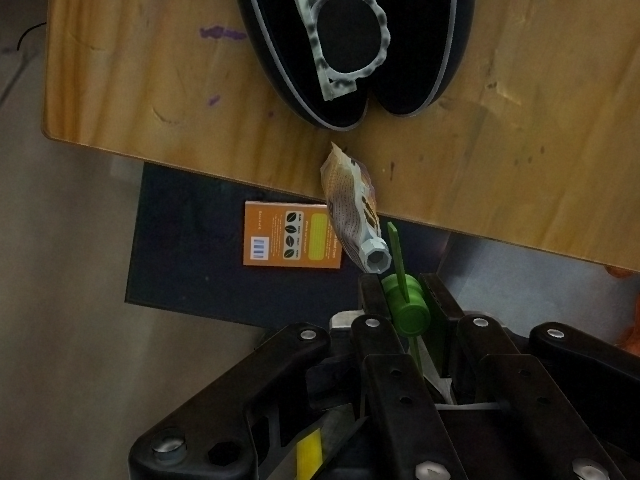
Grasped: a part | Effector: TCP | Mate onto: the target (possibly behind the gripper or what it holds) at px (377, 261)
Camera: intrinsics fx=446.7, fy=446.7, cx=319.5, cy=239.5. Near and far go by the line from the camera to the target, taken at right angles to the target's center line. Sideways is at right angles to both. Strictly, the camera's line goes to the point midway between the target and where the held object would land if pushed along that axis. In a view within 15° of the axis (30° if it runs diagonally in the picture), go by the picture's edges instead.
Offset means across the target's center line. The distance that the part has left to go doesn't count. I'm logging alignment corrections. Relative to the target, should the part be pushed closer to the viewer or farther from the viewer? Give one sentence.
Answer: It should be pushed closer to the viewer.

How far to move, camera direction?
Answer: 3.0 mm toward the camera.

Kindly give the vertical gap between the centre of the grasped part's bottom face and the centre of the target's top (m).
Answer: 0.0283 m

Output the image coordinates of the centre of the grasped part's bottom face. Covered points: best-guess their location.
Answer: [397, 295]

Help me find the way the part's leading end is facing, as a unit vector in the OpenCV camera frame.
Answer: [-0.10, -0.33, 0.94]

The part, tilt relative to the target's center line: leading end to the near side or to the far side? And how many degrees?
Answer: near side, 1°

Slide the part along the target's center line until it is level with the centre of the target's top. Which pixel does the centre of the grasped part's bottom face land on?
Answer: [380, 266]

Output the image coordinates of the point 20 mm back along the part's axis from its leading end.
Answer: [413, 321]
